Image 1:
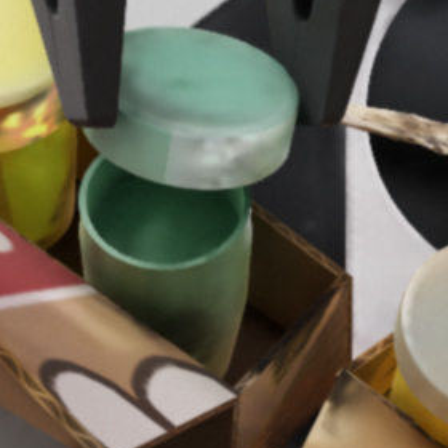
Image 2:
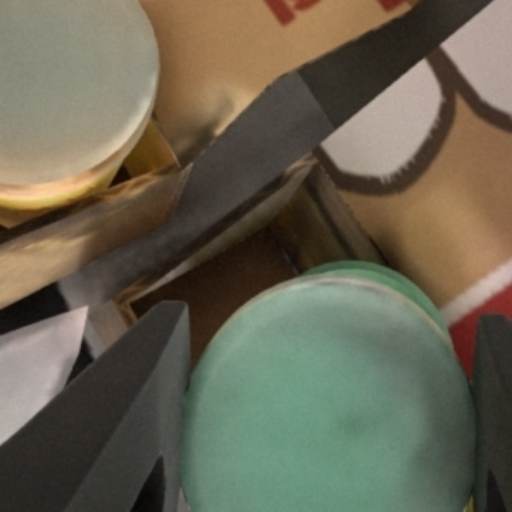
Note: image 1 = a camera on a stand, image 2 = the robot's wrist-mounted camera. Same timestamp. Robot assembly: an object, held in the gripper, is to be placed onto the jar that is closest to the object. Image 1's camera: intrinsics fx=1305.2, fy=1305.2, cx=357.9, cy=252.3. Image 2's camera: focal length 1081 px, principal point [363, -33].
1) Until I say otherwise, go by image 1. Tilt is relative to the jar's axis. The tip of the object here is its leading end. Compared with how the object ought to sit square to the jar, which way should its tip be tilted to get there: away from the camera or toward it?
Away from the camera
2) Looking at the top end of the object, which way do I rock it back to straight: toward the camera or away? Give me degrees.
Toward the camera, 19°
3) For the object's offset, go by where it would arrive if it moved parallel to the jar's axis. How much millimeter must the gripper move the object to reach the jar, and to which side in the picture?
3.1 mm to the left
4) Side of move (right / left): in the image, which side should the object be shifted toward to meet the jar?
Left
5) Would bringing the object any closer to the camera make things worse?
No
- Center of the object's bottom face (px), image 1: [186, 129]
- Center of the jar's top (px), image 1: [165, 197]
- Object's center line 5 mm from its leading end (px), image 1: [191, 100]
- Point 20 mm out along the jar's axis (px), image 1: [163, 112]
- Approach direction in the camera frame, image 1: [-0.11, 0.54, 0.83]
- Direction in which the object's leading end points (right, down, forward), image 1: [-0.22, 0.78, 0.58]
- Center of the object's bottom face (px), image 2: [329, 419]
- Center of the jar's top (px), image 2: [355, 369]
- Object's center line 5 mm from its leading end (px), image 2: [328, 431]
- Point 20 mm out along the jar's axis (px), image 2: [402, 349]
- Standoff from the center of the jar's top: 7.5 mm
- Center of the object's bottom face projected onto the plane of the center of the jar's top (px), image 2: [315, 423]
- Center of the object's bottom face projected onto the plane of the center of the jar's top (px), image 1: [186, 160]
